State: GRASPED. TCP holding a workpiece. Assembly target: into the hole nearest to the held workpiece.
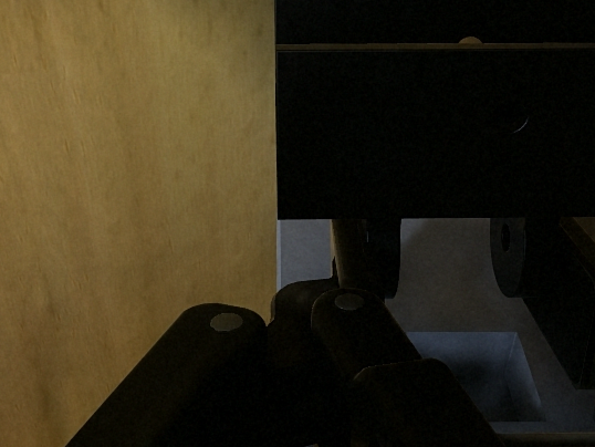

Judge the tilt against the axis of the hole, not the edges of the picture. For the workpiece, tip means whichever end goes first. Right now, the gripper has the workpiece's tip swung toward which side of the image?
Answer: Right

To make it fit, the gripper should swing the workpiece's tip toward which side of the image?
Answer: Left

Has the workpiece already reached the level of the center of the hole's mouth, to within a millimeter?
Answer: No
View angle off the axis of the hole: 43°

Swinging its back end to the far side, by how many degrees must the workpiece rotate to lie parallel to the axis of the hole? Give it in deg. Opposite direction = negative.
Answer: -5

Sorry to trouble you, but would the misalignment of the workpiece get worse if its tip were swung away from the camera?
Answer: No
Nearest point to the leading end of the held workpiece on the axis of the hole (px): [458, 314]

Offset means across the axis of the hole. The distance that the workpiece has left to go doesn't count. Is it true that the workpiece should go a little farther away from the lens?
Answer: No

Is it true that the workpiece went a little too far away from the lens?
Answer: Yes
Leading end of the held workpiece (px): [442, 286]

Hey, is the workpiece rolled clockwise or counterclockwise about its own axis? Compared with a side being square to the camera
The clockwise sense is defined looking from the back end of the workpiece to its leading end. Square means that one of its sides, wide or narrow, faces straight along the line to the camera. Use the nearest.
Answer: Counterclockwise
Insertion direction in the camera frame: [-0.02, 0.80, 0.60]
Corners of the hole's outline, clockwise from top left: [355, 331], [517, 332], [547, 422], [365, 421]
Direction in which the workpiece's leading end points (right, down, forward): [0.00, 0.85, 0.52]
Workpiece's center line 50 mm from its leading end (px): [472, 58]
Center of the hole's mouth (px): [446, 374]
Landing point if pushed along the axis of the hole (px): [431, 345]
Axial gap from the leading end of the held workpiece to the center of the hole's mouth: 18 mm
